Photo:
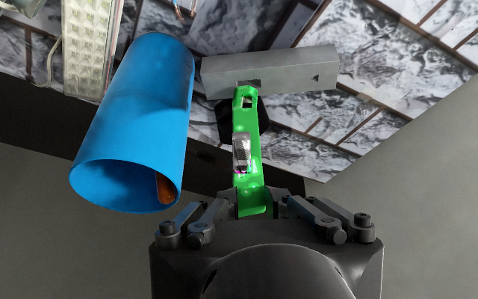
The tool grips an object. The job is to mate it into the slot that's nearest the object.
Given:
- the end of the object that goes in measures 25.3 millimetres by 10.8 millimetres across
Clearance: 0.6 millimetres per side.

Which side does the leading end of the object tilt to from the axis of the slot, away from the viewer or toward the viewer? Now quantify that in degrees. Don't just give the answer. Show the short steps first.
Leading end at [245, 88]
50 mm back along its center line: [245, 120]
If it were straight, that would be at [245, 123]
The difference has a component of 2.2 px toward the viewer
At about 0.72 px/mm, that's 2.2 / 0.72 = 3.1 mm
Its rear end leans asin(3.1 / 50) = 4° that way, so its leading end points away from the viewer
Final answer: 4 deg away
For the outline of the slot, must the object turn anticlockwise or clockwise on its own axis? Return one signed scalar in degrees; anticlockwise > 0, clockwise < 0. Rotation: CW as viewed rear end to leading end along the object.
6
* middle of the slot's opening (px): [248, 84]
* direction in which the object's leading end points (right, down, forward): [0.01, -0.75, 0.67]
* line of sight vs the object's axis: 37 deg
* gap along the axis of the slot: 6.8 mm
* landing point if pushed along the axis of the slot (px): [245, 84]
